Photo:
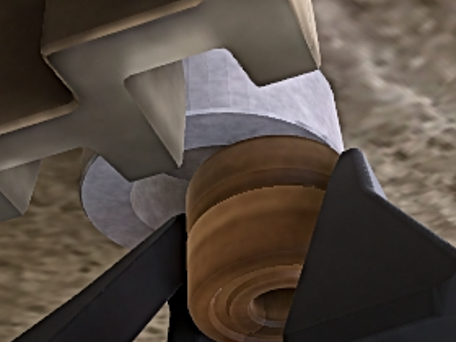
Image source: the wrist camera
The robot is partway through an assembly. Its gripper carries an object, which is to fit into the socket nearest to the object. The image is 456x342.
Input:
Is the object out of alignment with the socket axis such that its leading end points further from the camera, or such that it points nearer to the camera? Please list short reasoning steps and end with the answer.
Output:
Leading end at (270, 188)
20 mm back along its center line: (281, 276)
If it were straight, that would be at (281, 281)
The difference has a component of 4.4 px nearer to the camera
At about 2.65 px/mm, that's 4.4 / 2.65 = 1.7 mm
Its rear end leans asin(1.7 / 20) = 5° that way, so its leading end points further from the camera
Answer: Further
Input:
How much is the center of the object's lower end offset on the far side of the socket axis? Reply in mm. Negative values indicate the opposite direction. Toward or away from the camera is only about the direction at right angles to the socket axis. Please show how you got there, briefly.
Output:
Leading end at (270, 188), socket at (216, 196)
Gap along the axis ≈ 2.7 mm
Pushed straight in, it lands at (269, 177)
Its miss has a component of 14.7 px nearer to the camera
Scale that way ≈ 2.79 px/mm
Offset = 14.7 / 2.79 = 5.3 mm
Answer: -5.3
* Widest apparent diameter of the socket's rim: 170 px
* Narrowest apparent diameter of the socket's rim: 95 px
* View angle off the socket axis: 57 deg
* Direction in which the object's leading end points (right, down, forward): [-0.08, -0.67, 0.74]
